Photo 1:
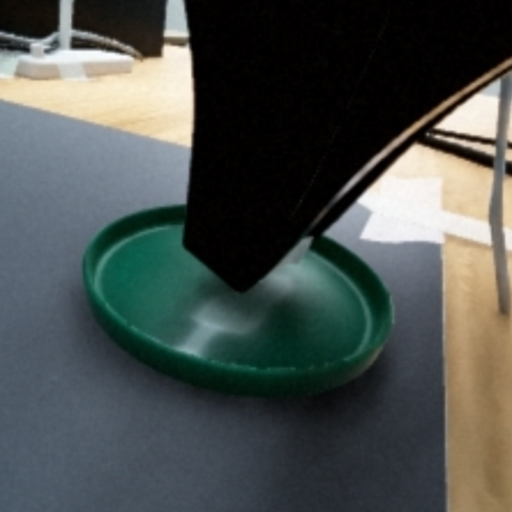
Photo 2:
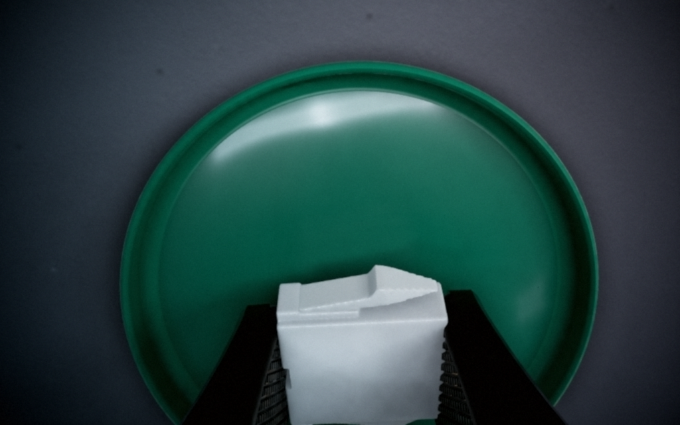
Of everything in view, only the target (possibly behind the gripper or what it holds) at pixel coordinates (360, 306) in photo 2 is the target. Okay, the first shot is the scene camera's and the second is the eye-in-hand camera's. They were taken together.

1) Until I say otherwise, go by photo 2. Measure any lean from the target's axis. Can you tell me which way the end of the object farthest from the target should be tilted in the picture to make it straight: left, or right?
Right
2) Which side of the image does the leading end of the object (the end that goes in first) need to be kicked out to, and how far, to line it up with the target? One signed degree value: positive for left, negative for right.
2°
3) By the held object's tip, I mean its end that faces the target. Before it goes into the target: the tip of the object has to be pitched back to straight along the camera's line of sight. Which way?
Away from the lens
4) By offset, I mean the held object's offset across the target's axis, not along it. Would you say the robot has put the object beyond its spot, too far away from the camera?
Yes
